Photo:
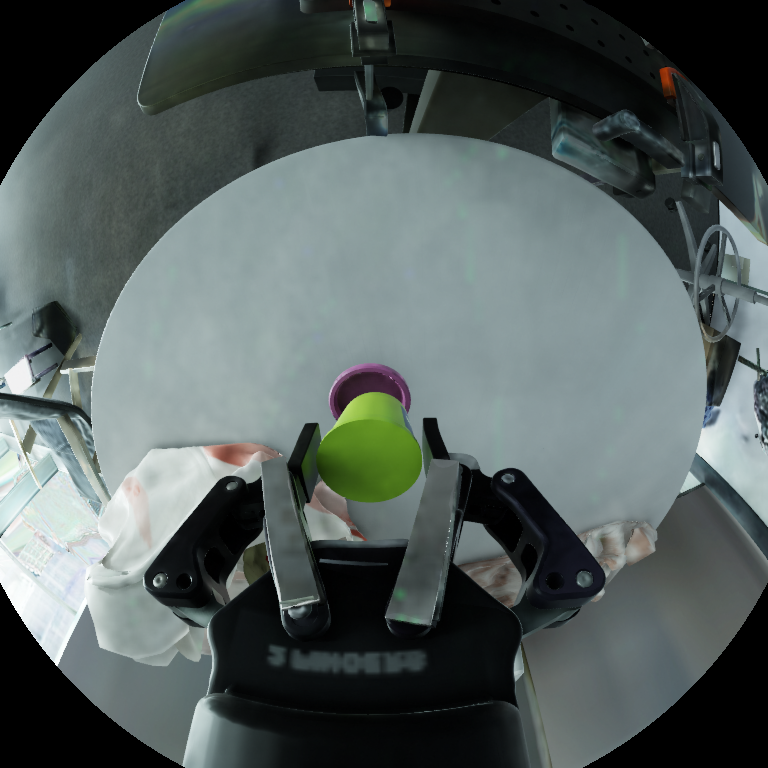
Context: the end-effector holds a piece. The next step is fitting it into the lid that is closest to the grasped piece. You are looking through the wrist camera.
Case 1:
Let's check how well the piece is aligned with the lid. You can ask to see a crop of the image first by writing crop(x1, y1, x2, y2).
crop(270, 320, 470, 520)
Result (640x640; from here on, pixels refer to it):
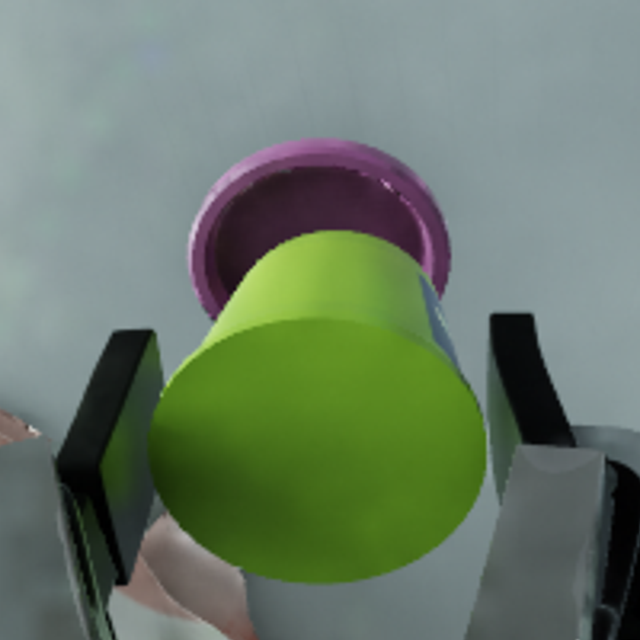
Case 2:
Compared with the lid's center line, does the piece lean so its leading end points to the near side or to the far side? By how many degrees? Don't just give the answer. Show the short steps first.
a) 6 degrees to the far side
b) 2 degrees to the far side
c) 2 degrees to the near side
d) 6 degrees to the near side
If it were straight, the piece would be seen about 31° from end-on
It's seen about 25° from end-on
Its back end leans 31 - 25 = 6° to the near side, so its leading end points to the far side
So: a
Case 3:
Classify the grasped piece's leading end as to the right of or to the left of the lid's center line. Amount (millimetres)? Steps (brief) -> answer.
Leading end at (336, 320), lid at (318, 265)
Gap along the axis ≈ 13.1 mm
Pushed straight in, it lands at (338, 285)
Its miss has a component of 20.5 px right
Scale that way ≈ 5.18 px/mm
Offset = 20.5 / 5.18 = 4.0 mm
So: 4.0 mm right
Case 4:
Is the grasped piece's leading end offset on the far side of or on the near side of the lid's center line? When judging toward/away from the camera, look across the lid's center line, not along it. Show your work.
Leading end at (336, 320), lid at (318, 265)
Gap along the axis ≈ 13.1 mm
Pushed straight in, it lands at (338, 285)
Its miss has a component of 19.0 px to the far side
Scale that way ≈ 4.55 px/mm
Offset = 19.0 / 4.55 = 4.2 mm
So: far side
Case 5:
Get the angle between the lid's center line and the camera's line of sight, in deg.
28
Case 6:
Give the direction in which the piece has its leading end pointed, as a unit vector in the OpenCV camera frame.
[0.00, -0.31, 0.95]
